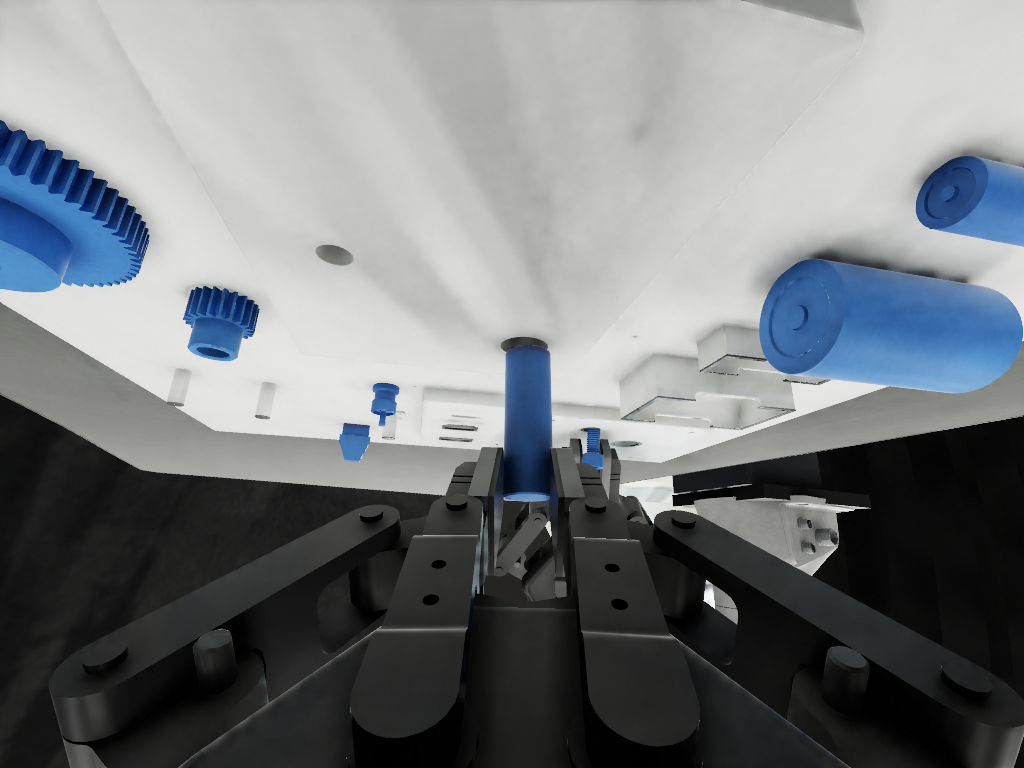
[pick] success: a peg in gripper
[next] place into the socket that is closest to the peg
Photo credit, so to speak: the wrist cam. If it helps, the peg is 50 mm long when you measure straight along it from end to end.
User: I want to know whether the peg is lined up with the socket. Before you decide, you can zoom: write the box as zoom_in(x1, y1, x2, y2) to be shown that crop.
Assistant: zoom_in(430, 310, 680, 560)
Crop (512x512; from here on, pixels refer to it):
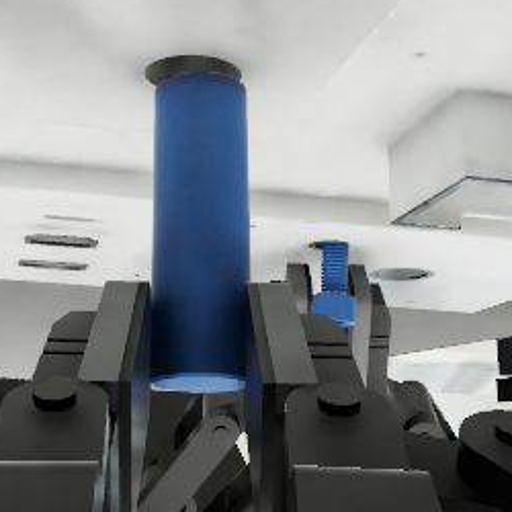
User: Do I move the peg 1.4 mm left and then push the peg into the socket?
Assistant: No. Swing the peg's tail end 3° away from the camera, pivoting on its leading end. Then make that move, and push it straight in.
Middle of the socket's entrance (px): (193, 75)
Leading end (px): (200, 90)
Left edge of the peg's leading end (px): (154, 89)
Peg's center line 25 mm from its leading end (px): (200, 228)
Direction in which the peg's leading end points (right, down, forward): [0.01, -0.93, 0.37]
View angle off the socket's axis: 67°
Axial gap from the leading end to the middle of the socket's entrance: 2.7 mm
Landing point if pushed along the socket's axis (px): (200, 75)
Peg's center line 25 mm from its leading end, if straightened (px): (197, 230)
